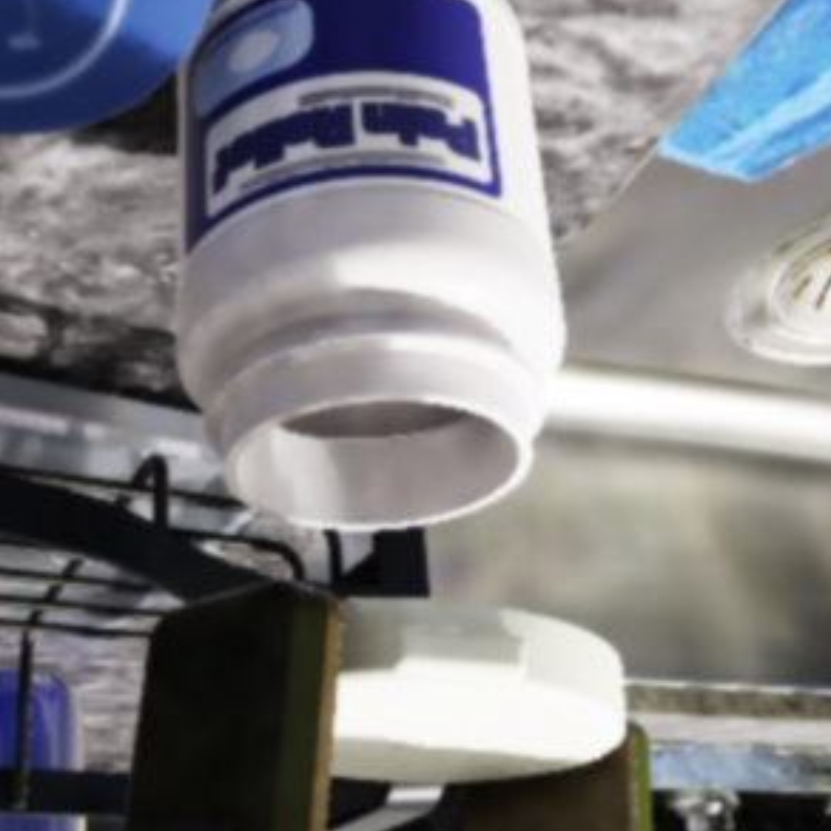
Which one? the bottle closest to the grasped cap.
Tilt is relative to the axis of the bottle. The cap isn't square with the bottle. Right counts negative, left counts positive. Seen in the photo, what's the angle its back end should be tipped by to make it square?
-5°

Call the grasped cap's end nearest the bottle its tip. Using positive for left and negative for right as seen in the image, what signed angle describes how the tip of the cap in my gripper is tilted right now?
-5°

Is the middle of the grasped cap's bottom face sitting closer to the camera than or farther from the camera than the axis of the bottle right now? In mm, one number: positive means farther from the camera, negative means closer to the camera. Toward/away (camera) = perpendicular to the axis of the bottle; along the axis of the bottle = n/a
-9.8

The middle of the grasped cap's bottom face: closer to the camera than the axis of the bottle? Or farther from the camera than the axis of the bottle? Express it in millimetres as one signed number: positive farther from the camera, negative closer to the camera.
-9.8
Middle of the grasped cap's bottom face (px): [409, 666]
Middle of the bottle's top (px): [378, 470]
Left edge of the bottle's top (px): [223, 481]
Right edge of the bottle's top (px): [534, 458]
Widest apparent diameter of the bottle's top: 311 px
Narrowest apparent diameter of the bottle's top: 133 px
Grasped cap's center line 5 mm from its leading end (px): [408, 713]
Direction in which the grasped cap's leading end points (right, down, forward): [0.03, -0.91, 0.41]
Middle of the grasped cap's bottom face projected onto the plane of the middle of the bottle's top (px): [391, 431]
